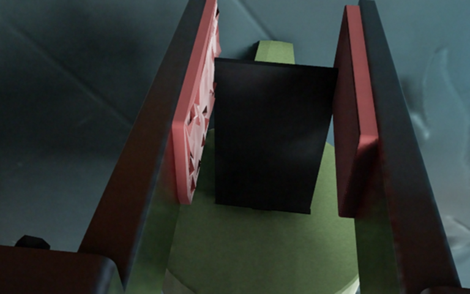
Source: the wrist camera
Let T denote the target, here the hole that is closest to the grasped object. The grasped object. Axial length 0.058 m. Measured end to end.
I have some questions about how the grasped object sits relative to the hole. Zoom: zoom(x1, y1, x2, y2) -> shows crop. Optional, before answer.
zoom(140, 20, 410, 290)
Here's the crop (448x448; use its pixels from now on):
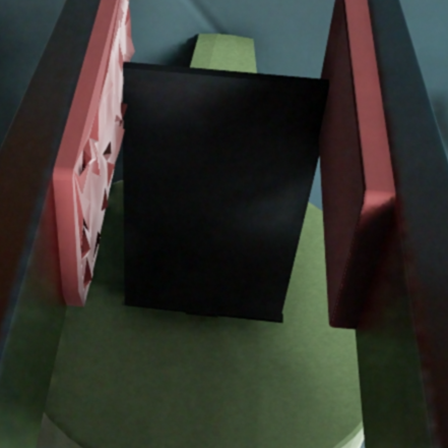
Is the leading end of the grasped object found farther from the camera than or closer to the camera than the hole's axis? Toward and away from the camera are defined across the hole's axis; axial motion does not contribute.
Closer
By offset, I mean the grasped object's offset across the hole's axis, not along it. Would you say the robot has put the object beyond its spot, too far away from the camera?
No
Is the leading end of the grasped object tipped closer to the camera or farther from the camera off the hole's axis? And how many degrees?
1° farther
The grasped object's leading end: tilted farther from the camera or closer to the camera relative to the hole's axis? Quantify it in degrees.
1° farther
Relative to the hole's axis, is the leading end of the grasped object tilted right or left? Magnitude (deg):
1° right
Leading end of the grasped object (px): (201, 312)
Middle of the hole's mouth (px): (203, 302)
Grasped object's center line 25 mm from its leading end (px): (211, 224)
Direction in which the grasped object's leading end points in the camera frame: [-0.02, 0.67, 0.74]
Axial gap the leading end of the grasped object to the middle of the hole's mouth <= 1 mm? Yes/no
Yes
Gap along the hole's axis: 0.1 mm
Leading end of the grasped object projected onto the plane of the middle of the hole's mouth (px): (201, 312)
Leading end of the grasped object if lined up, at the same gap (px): (203, 302)
